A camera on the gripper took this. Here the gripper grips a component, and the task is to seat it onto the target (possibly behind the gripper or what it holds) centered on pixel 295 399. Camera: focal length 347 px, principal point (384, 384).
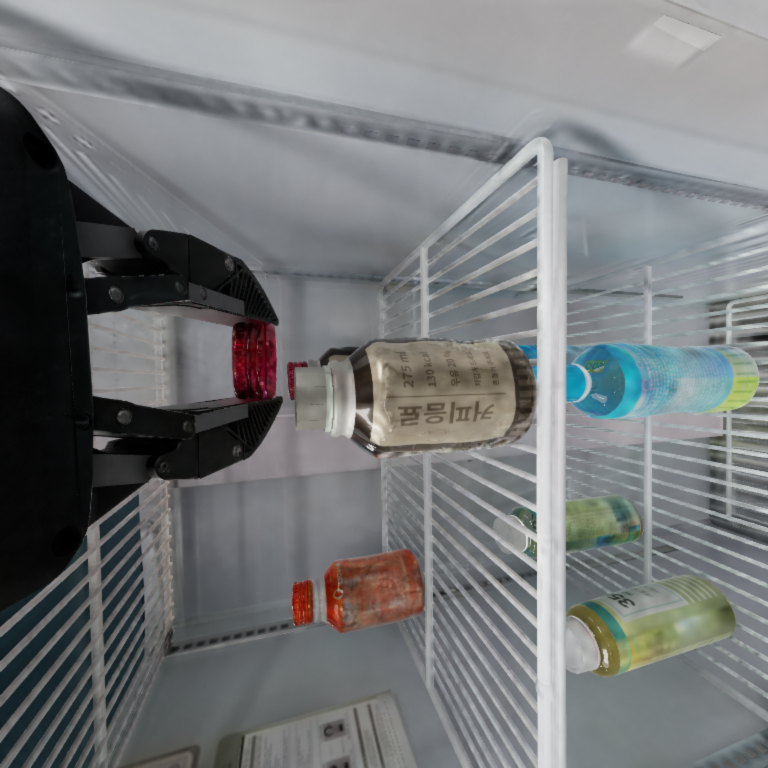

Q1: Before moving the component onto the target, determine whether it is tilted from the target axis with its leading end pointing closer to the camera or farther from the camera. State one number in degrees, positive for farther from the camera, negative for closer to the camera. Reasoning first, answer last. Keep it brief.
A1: If it were straight, the component would be seen about 91° from end-on
It's seen about 87° from end-on
Its rear end leans 91 - 87 = 4° closer to the camera, so its leading end points farther from the camera
=> 4

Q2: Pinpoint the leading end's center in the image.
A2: (275, 361)

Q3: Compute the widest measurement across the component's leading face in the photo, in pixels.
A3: 75

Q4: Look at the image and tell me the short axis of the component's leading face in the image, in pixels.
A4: 5

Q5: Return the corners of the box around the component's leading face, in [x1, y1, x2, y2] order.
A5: [273, 323, 277, 398]

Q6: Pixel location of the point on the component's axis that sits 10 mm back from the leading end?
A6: (254, 361)

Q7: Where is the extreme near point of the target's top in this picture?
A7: (296, 401)

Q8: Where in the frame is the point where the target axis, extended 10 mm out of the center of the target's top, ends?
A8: (275, 400)

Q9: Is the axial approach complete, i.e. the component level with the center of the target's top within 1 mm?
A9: no

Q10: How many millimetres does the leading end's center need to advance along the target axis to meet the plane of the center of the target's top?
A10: 9.5 mm

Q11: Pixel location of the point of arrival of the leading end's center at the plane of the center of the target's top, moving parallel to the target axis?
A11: (294, 361)

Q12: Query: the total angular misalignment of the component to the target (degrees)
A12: 4
